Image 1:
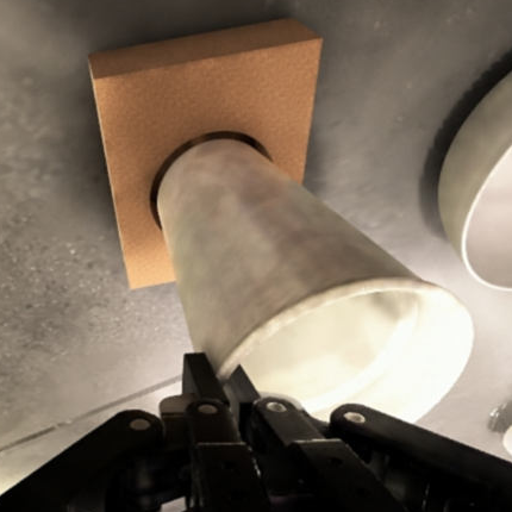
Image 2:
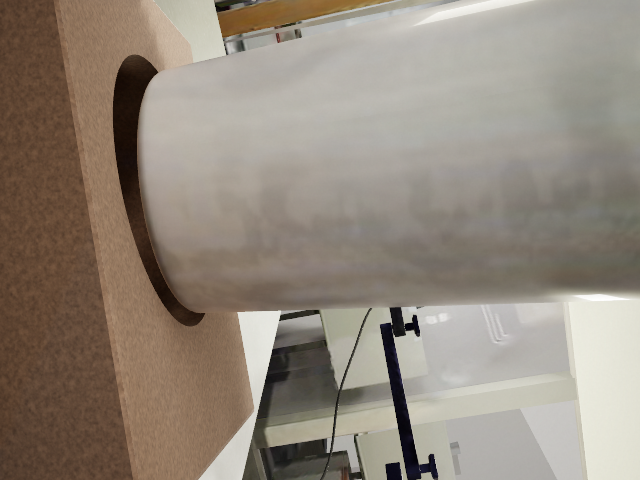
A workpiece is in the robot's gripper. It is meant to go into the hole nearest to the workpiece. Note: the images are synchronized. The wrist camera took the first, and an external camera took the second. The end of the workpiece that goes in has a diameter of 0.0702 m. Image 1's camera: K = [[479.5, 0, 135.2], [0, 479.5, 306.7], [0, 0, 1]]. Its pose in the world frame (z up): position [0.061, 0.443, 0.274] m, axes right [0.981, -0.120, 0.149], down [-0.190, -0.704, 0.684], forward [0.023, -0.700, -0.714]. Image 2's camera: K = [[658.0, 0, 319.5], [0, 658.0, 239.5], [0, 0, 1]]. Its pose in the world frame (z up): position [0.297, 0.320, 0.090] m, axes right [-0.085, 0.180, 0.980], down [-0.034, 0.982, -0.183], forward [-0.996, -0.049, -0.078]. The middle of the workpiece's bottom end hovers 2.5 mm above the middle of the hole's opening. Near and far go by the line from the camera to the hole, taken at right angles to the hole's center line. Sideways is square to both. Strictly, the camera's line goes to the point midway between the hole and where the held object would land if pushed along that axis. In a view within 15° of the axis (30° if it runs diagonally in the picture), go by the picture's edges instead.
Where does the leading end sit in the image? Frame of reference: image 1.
(212,194)

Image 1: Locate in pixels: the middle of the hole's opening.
(212,193)

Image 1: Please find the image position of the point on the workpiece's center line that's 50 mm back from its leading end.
(242,240)

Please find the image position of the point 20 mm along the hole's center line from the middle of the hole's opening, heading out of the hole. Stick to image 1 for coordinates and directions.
(222,212)

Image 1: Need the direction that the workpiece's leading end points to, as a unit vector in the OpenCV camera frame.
[-0.17, -0.63, 0.76]

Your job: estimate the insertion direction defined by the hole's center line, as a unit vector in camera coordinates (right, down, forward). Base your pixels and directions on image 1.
[-0.15, -0.68, 0.71]

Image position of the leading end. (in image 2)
(181,193)

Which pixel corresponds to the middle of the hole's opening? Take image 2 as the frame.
(171,192)

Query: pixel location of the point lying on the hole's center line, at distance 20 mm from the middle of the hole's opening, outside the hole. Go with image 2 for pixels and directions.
(242,178)

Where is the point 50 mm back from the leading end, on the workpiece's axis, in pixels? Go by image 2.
(363,170)

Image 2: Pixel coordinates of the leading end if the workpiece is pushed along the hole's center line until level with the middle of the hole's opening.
(172,195)

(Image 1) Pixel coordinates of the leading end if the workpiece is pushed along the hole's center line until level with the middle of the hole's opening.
(211,192)

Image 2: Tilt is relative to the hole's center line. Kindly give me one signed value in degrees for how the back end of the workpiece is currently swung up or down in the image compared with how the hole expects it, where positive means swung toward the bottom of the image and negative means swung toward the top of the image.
+4°

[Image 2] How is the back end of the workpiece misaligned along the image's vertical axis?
Tilted down

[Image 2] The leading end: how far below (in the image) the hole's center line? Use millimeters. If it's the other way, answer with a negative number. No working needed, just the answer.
1.0

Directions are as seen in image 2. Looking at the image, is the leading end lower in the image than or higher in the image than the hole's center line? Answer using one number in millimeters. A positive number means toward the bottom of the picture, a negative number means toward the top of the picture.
1.0

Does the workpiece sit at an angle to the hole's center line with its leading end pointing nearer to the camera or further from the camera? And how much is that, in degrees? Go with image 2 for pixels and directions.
further, 2°

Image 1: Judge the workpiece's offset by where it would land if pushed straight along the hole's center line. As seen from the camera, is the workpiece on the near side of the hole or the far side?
near

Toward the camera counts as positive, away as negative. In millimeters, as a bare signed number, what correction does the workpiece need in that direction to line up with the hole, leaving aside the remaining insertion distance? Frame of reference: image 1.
-1.1
